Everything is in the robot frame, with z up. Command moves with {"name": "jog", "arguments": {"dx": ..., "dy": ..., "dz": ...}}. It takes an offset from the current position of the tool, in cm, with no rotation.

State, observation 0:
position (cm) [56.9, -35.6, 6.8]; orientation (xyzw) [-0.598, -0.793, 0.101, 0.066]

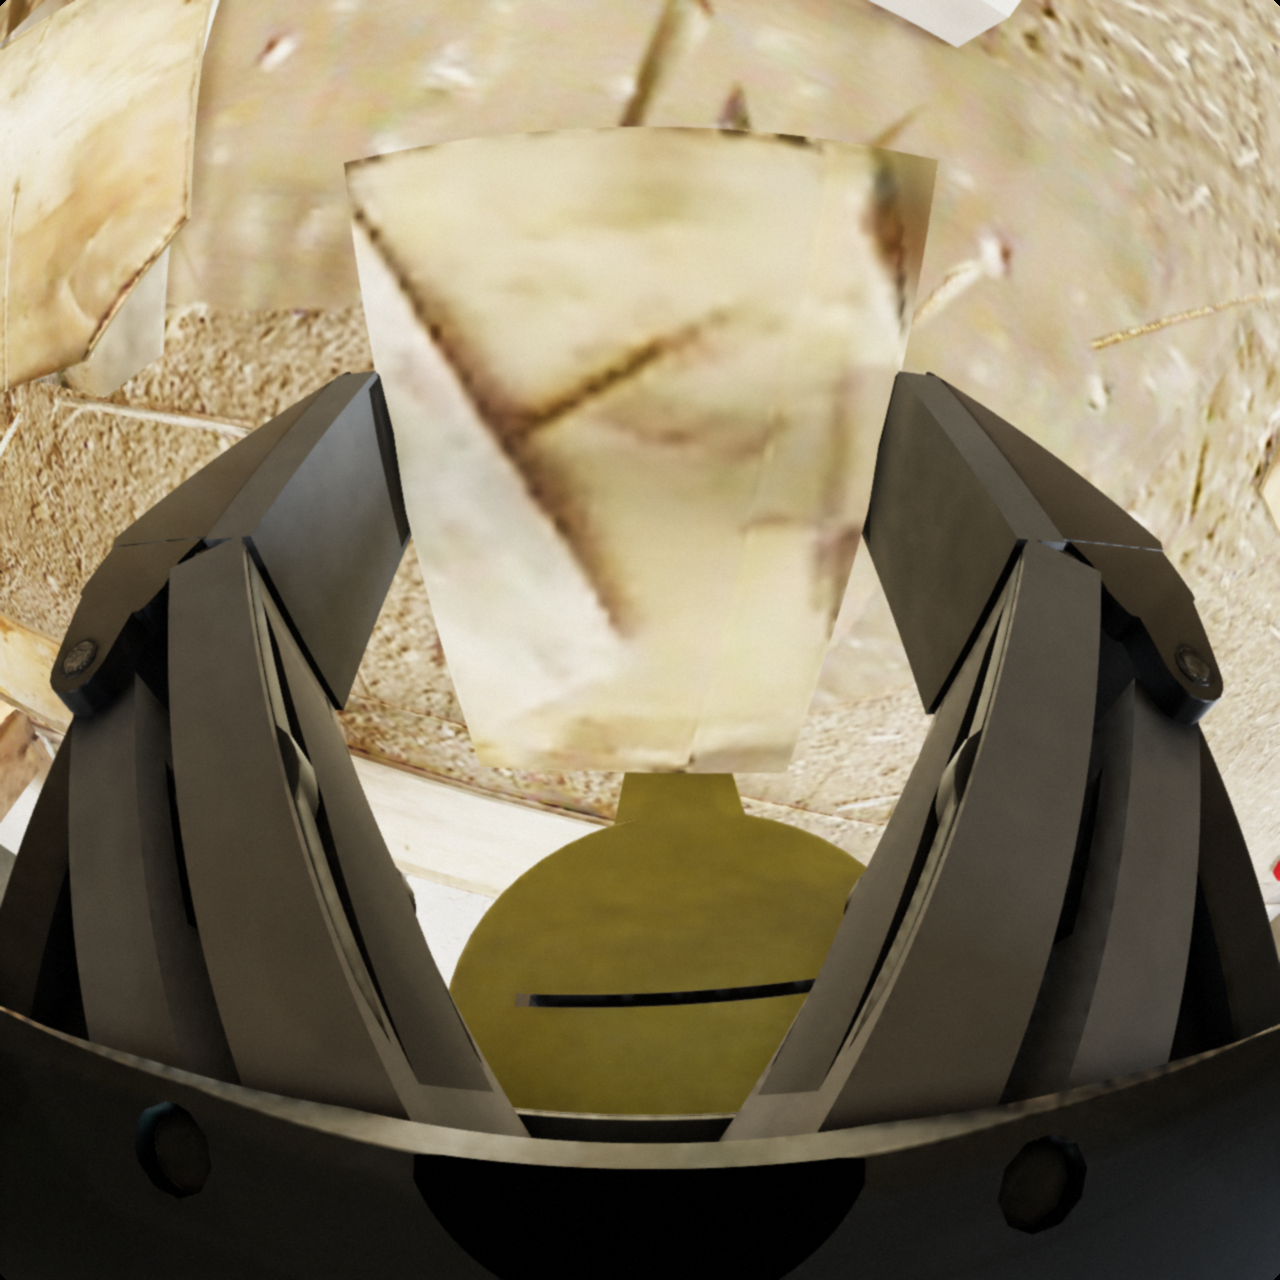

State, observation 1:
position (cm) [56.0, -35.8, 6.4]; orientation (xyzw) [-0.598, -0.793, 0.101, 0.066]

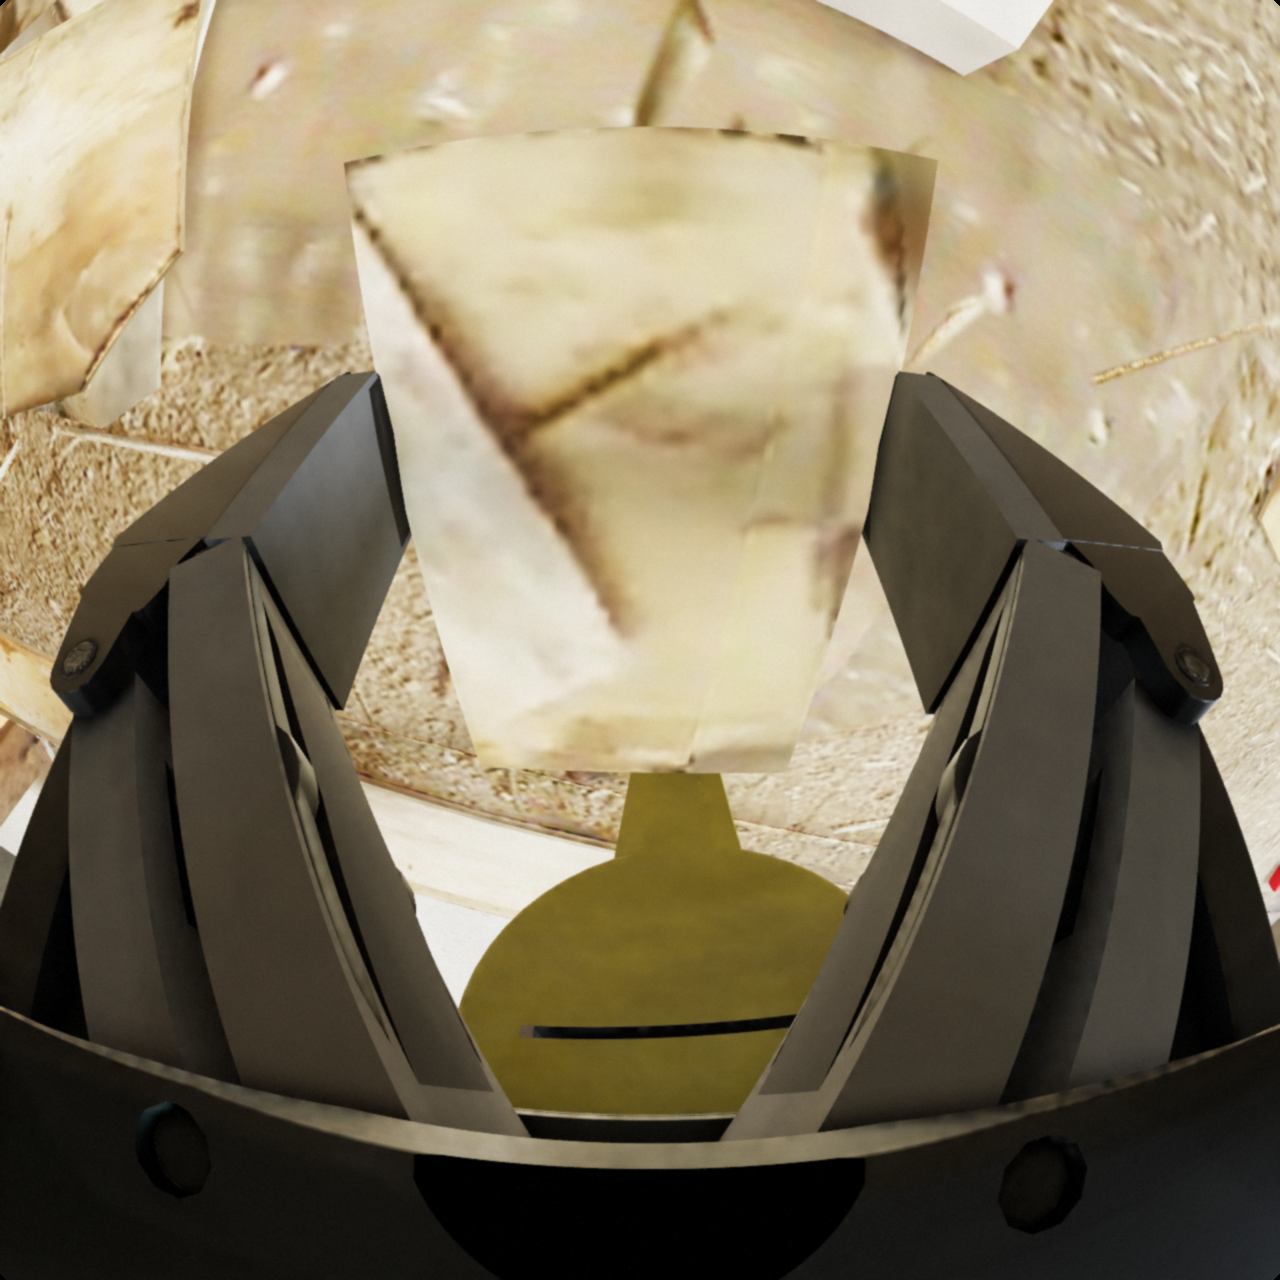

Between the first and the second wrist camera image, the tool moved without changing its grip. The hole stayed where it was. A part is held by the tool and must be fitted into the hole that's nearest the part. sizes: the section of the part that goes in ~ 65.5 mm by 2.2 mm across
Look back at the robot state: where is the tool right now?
[56.0, -35.8, 6.4]
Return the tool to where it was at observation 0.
{"name": "jog", "arguments": {"dx": 0.9, "dy": 0.2, "dz": 0.4}}
